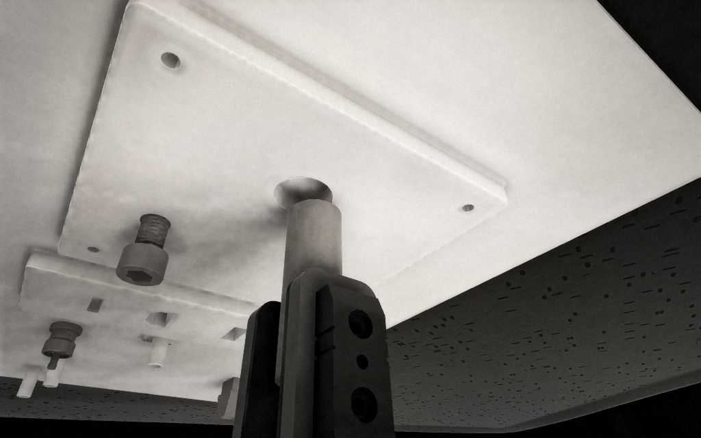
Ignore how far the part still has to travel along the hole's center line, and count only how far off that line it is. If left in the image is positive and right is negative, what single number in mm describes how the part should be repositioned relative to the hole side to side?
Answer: +4 mm
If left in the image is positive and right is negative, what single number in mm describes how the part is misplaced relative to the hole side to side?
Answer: -4 mm
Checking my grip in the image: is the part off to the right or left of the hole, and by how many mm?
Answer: Right, 4 mm
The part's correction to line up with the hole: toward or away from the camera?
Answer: Toward
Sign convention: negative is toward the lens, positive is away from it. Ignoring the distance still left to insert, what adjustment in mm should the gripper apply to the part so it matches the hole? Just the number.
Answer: -5
